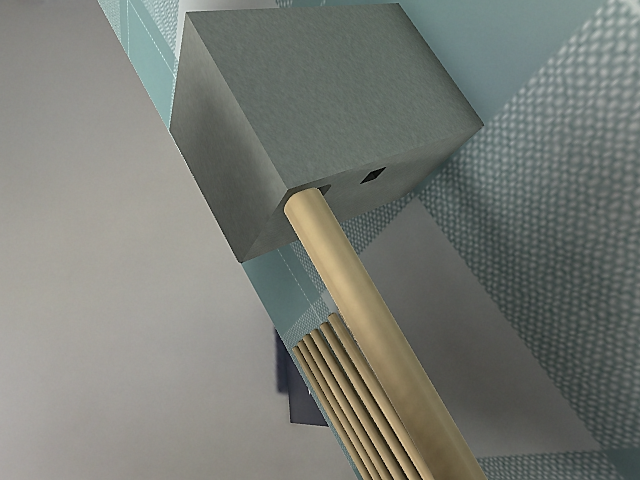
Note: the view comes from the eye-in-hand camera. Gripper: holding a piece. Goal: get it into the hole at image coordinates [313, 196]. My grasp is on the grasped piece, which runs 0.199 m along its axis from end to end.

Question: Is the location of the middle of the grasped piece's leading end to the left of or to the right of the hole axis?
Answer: Left

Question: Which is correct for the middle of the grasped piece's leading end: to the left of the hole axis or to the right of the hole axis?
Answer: Left

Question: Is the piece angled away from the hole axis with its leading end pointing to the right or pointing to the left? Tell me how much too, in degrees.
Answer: 0.3 degrees right

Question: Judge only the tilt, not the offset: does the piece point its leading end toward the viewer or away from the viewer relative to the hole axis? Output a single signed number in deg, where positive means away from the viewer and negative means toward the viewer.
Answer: +0.7

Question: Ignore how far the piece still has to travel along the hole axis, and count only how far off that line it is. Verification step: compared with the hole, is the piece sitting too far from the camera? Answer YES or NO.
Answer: NO

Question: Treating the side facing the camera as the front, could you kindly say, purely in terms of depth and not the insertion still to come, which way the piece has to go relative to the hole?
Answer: Toward the back
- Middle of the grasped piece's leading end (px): (299, 197)
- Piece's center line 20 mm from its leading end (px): (362, 308)
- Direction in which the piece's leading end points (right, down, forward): [-0.48, -0.85, 0.20]
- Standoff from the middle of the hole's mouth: 1.4 mm
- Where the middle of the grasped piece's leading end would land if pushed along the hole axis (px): (295, 190)
